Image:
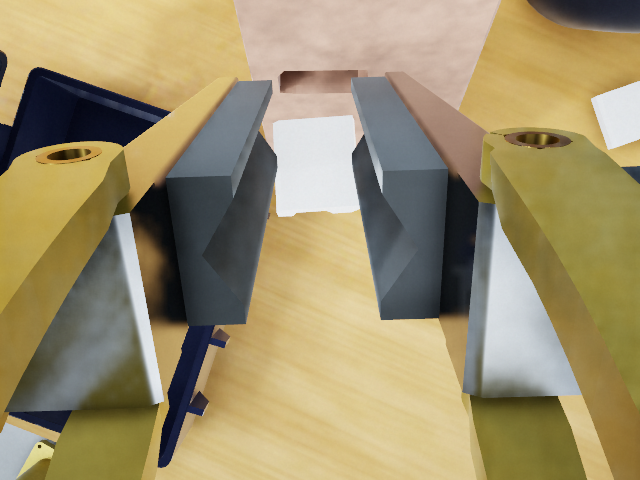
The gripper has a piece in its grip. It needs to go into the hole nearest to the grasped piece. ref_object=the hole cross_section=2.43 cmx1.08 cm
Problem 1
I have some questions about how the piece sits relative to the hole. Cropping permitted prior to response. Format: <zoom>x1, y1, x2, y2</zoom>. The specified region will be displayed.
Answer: <zoom>110, 0, 440, 330</zoom>
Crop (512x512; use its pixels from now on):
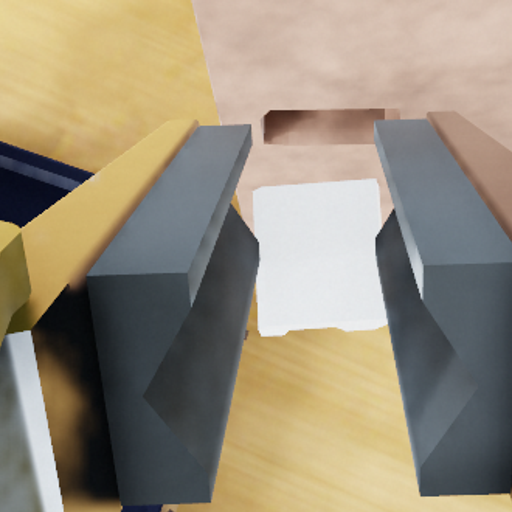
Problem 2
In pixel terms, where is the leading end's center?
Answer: (316, 190)
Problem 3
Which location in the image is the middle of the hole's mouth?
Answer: (331, 127)
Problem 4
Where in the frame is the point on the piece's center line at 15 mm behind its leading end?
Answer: (321, 283)
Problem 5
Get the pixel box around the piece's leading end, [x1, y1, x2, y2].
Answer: [253, 179, 378, 201]
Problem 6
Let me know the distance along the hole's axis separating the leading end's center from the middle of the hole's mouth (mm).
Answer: 18.4
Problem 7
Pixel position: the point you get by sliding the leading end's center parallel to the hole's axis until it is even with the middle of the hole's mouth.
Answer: (316, 90)
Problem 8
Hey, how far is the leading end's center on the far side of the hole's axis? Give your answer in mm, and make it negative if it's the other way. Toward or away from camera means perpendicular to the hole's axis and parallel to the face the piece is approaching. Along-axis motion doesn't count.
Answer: -10.6
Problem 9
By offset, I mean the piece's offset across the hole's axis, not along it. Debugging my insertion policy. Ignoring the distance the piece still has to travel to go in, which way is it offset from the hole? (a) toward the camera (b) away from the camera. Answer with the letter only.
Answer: a
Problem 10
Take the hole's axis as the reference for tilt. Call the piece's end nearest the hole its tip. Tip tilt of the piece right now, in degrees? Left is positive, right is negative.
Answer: +3°
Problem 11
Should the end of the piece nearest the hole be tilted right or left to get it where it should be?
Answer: right
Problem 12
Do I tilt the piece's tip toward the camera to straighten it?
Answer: No.
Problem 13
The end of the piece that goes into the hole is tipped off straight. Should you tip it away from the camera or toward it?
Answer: away
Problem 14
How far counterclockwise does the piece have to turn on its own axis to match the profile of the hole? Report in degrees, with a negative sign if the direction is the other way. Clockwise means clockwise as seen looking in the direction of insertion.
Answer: -2
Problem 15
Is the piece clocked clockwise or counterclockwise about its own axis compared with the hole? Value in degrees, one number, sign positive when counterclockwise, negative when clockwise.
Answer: 2
